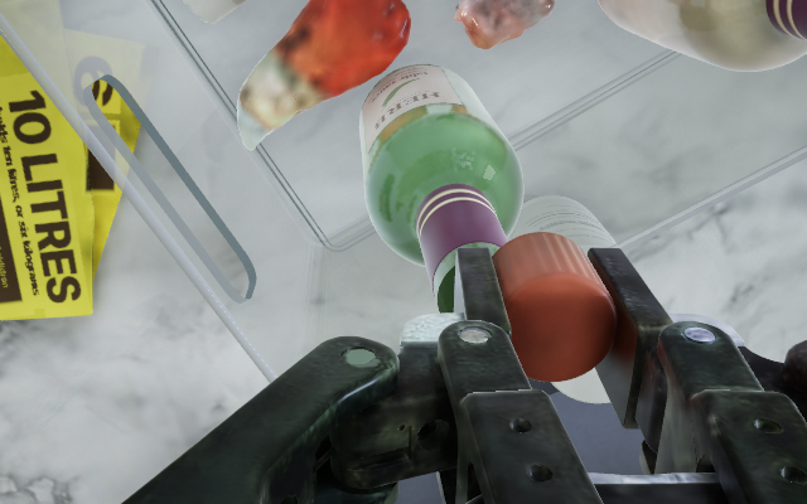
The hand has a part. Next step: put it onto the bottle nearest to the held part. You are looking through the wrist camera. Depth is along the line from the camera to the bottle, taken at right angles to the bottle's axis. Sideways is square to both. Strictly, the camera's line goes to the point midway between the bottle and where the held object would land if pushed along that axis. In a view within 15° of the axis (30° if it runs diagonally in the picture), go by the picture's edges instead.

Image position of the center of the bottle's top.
(481,297)

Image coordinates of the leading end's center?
(537,283)

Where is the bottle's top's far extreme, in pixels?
(498,333)

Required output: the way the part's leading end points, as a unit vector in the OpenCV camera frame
[-0.01, -0.39, 0.92]

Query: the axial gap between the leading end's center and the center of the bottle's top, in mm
8

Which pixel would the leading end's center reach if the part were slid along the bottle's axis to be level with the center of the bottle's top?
(529,267)

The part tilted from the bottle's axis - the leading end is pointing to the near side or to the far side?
far side

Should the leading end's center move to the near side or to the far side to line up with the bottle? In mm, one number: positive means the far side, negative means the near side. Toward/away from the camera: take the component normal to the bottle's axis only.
+2

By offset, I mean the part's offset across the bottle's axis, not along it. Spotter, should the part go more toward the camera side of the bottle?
No

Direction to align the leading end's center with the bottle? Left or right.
left

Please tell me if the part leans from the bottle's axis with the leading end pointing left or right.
right

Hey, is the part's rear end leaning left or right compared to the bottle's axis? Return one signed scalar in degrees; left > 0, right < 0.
+2.6
